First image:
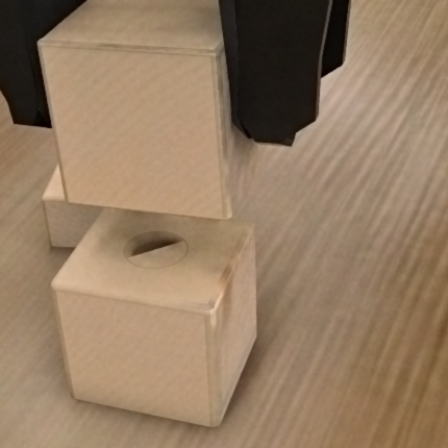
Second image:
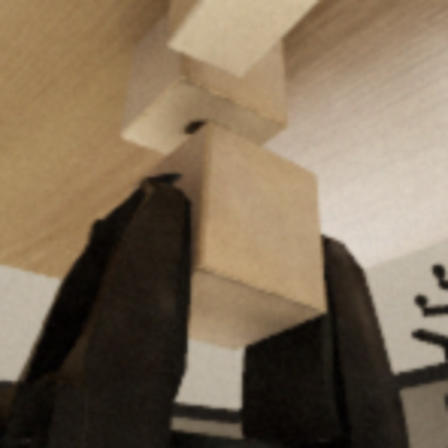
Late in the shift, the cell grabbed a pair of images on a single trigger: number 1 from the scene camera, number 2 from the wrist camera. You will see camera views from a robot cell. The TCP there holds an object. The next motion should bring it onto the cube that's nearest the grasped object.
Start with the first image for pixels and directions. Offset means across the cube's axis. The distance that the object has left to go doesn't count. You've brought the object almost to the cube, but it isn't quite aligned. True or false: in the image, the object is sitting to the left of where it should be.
False

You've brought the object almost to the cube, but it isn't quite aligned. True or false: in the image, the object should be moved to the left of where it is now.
True

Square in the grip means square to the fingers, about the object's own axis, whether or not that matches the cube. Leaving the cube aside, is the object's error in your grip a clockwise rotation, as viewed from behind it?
Yes

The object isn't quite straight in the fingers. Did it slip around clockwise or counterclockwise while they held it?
It slipped around clockwise, 2 degrees.

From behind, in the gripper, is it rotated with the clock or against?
with

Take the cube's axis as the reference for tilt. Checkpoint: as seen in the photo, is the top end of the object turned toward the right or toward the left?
left

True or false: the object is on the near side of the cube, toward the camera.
False

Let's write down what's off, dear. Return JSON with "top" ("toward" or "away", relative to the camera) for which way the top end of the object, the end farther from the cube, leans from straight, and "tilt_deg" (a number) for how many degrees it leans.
{"top": "away", "tilt_deg": 3}
